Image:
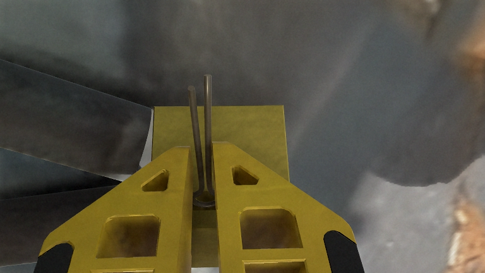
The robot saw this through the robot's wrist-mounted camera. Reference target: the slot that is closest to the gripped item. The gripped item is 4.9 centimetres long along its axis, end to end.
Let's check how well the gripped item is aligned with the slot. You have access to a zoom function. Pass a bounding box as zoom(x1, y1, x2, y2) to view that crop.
zoom(140, 120, 260, 240)
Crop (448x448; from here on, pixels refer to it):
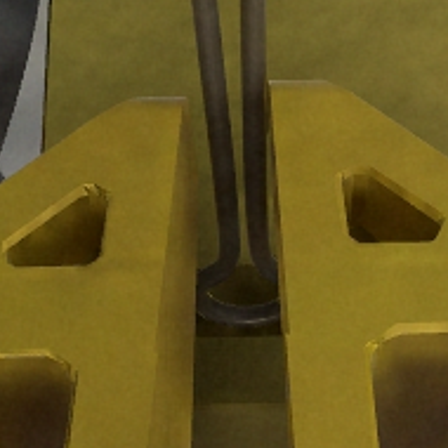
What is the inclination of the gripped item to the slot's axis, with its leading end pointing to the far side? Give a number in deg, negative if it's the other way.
-8
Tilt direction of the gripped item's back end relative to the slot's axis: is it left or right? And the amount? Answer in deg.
0 degrees
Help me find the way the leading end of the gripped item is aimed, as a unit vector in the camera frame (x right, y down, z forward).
[-0.02, 0.60, 0.80]
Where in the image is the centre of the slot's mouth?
(269, 298)
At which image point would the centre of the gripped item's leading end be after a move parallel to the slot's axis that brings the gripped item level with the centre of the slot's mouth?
(250, 336)
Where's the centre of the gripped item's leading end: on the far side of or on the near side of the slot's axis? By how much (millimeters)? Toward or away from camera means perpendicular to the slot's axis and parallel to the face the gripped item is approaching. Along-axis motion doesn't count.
Near side, 3 mm
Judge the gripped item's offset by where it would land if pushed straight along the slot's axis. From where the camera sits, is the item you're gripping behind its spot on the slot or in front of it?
In front
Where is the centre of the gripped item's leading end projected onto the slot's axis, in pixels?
(268, 283)
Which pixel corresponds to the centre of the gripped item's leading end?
(249, 321)
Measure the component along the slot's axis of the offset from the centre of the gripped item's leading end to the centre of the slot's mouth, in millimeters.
3 mm
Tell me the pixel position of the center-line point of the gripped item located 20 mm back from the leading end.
(238, 161)
